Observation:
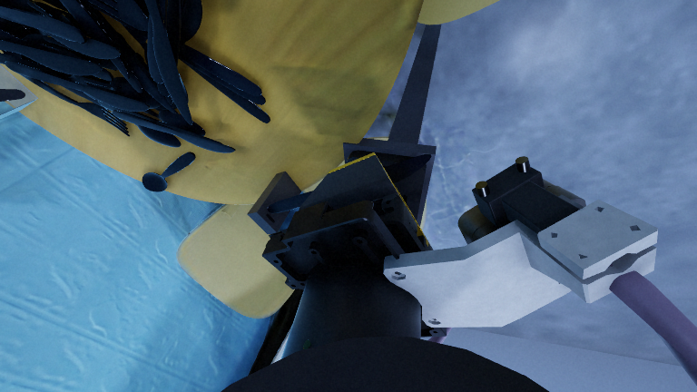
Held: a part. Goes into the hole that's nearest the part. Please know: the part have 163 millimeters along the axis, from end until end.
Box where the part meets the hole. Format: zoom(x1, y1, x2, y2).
zoom(220, 140, 320, 240)
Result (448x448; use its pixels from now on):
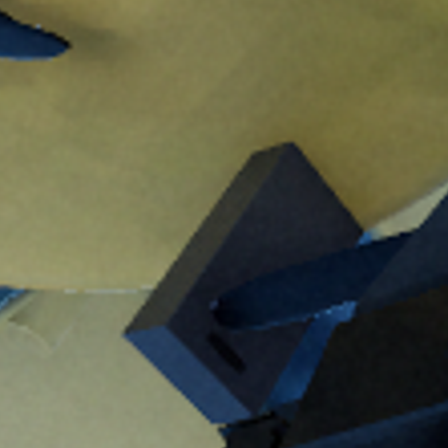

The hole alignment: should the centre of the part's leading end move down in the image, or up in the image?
Down

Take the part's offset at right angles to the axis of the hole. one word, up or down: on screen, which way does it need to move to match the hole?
down

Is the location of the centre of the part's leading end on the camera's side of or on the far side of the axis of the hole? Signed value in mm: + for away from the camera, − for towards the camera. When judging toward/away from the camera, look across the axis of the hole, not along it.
-0.5

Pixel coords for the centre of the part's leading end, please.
(219, 317)

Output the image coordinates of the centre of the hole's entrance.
(226, 352)

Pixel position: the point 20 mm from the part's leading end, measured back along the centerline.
(284, 298)

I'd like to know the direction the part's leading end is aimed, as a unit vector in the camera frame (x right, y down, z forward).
[-0.84, 0.23, 0.50]

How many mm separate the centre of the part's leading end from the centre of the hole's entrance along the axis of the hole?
0.4 mm

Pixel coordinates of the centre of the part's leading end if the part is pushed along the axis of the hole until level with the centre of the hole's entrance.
(218, 318)

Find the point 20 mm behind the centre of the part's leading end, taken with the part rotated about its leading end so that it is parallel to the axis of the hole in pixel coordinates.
(283, 305)

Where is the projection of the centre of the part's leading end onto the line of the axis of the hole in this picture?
(227, 352)
